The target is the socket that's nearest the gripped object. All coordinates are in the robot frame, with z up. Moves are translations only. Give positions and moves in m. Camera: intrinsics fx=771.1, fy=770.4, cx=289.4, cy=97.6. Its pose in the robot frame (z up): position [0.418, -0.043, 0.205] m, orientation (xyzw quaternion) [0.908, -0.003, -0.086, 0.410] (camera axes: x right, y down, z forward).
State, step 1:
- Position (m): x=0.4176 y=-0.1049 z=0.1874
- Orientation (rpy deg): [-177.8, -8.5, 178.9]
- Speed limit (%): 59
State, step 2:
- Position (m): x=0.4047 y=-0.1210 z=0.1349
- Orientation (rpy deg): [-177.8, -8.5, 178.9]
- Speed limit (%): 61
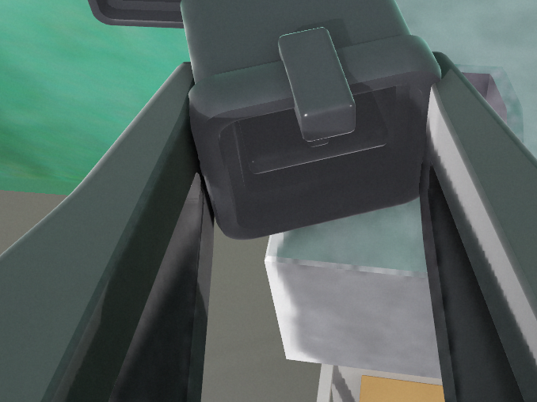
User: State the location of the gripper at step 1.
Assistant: x=0.4176 y=-0.1049 z=0.1874
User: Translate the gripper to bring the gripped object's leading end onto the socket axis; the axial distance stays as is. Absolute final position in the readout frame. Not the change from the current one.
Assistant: x=0.4200 y=-0.1208 z=0.1063
